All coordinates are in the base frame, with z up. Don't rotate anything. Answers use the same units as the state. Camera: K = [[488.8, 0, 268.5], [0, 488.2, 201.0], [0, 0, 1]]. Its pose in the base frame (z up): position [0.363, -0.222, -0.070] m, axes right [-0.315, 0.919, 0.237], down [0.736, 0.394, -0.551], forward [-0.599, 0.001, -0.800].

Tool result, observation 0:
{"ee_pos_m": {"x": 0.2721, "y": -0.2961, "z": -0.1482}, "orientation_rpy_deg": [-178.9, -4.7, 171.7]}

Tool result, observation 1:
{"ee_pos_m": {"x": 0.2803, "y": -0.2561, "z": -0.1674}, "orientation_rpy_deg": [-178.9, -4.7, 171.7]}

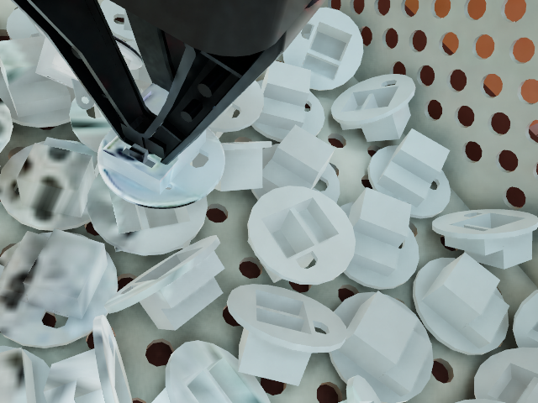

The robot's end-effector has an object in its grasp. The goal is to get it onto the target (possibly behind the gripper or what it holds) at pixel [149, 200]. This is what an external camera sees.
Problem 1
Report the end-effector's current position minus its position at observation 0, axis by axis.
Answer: {"x": 0.0082, "y": 0.0400, "z": -0.0192}
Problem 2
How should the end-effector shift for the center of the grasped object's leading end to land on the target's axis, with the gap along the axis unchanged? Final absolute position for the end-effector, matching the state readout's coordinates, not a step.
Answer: {"x": 0.2860, "y": -0.2568, "z": -0.1674}
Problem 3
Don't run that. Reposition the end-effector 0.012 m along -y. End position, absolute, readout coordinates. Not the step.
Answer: {"x": 0.2803, "y": -0.2681, "z": -0.1674}
